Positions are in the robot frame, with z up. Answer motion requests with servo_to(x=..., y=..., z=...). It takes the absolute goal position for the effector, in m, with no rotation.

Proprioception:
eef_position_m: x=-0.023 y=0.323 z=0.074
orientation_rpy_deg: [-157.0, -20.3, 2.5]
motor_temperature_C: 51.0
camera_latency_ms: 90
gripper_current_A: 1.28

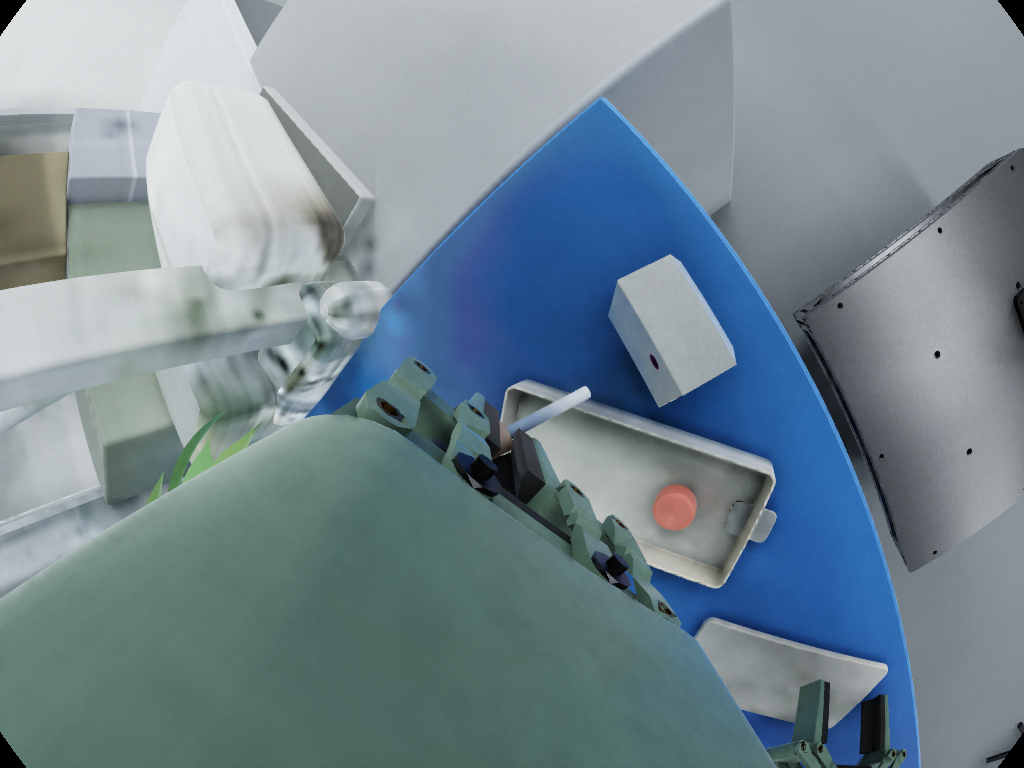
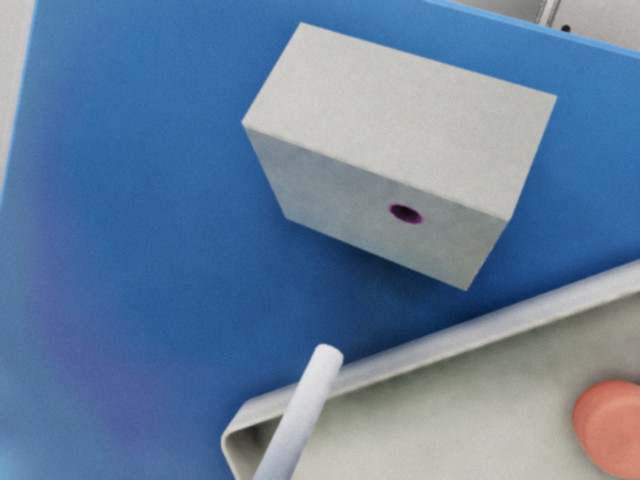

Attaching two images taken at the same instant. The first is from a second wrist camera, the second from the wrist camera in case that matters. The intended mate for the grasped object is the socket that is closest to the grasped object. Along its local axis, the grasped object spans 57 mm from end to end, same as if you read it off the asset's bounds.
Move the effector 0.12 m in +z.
servo_to(x=-0.023, y=0.323, z=0.194)
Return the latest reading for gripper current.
1.28 A
